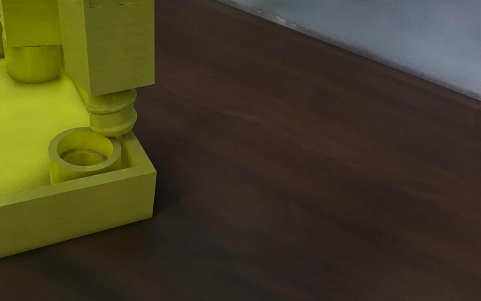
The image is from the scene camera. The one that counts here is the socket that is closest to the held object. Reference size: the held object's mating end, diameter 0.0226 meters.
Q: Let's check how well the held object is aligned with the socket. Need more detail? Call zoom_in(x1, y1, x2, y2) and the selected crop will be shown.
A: zoom_in(0, 0, 240, 240)
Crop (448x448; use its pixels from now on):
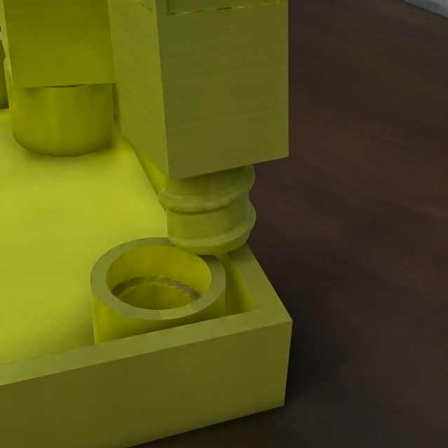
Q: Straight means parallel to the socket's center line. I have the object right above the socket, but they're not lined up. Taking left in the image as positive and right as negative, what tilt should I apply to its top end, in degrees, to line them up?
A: -4°
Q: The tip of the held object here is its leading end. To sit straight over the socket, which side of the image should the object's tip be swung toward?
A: Left
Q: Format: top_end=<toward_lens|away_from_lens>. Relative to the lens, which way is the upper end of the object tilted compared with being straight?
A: top_end=away_from_lens
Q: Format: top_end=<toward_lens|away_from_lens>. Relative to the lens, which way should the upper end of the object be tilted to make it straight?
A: top_end=toward_lens
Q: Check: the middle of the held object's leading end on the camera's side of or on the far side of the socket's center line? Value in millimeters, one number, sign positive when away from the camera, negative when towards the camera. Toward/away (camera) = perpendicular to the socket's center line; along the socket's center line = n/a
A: +11.6
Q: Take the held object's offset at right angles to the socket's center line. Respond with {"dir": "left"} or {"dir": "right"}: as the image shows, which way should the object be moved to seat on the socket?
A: {"dir": "left"}
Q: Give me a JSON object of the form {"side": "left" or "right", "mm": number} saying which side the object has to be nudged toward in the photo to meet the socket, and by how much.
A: {"side": "left", "mm": 12.0}
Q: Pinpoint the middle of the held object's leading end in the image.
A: (209, 235)
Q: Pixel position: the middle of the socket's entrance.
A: (159, 276)
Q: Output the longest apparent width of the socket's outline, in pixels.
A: 105 px
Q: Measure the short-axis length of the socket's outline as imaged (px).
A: 64 px
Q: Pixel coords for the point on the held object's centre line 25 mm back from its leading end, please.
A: (203, 145)
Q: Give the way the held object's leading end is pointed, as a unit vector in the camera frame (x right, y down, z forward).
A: [-0.09, 0.85, 0.53]
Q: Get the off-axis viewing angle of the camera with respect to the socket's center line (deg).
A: 50°
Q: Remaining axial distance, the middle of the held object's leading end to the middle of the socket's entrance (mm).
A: 4.0 mm
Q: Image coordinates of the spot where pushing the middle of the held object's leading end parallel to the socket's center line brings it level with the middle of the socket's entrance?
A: (208, 248)
